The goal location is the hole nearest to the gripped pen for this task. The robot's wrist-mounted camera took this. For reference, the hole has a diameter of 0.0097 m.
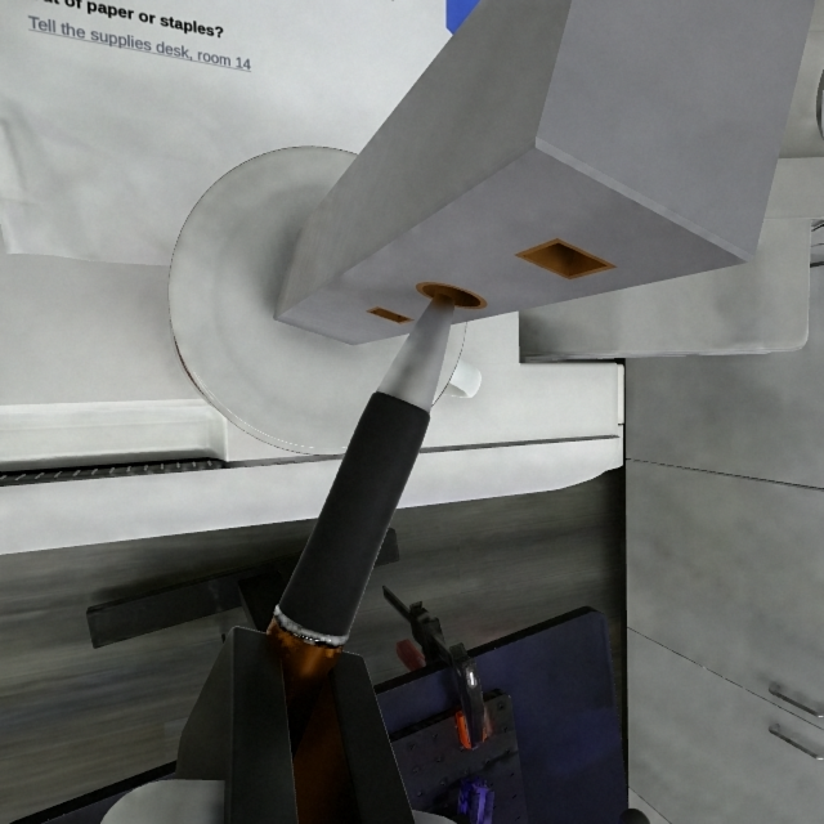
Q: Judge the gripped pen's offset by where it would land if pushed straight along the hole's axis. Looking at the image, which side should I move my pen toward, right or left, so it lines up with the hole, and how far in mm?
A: Right, 0.8 mm

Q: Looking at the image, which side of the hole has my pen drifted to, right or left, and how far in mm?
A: Left, 0.8 mm
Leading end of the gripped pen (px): (445, 298)
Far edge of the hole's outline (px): (449, 303)

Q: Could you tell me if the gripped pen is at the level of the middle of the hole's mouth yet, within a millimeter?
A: Yes

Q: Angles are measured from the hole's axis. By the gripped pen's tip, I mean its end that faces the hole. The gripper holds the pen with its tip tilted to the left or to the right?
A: The tip is tilted to the right.

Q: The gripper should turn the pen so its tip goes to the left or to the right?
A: So the tip goes to the left.
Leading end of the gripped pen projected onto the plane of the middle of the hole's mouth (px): (446, 295)
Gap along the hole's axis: 0.5 mm
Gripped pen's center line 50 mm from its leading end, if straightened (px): (363, 603)

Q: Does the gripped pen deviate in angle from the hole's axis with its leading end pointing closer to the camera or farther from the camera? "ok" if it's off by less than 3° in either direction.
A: ok
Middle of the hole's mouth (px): (451, 296)
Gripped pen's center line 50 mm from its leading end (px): (324, 591)
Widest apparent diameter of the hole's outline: 60 px
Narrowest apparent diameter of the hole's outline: 16 px
